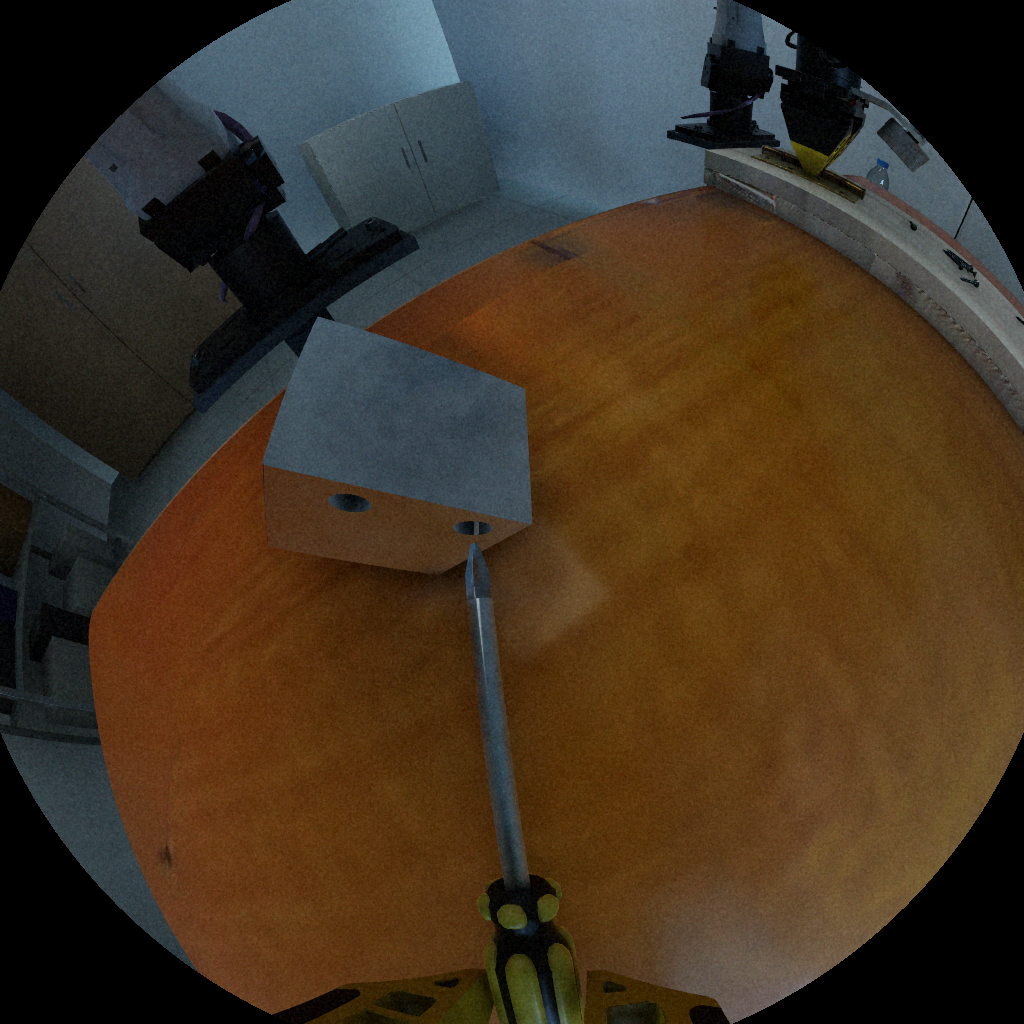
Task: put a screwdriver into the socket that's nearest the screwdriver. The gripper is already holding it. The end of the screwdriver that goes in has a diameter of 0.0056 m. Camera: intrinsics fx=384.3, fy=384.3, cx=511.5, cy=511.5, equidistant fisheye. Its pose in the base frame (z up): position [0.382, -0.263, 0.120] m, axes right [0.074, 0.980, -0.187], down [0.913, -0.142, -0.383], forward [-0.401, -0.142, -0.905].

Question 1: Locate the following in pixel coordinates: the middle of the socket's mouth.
(472, 528)
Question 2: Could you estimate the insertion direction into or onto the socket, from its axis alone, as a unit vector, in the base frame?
[-1.00, 0.05, 0.00]
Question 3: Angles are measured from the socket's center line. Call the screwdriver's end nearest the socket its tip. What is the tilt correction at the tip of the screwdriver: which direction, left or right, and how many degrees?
Right, 5°
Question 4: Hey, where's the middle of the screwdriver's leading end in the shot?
(474, 543)
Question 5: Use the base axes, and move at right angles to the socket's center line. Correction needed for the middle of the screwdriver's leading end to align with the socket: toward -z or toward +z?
-z
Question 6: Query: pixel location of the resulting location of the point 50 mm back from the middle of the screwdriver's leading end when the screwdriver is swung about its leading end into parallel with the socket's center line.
(476, 770)
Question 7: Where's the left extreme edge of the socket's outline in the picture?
(452, 528)
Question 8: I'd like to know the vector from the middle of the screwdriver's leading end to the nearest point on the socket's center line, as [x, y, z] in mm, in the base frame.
[-0.1, -1.8, -5.0]
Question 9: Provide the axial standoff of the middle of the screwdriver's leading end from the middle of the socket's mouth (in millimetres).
6 mm
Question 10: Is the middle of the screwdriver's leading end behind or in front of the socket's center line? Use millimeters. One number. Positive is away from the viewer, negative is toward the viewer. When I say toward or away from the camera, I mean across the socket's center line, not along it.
-5
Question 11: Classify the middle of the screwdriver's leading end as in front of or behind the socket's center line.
In front
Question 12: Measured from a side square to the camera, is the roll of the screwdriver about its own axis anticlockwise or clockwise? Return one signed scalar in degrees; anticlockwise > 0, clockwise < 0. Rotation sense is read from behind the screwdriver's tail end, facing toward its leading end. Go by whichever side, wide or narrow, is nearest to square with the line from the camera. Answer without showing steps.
-29
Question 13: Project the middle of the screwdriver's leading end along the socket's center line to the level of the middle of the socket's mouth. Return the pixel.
(474, 520)
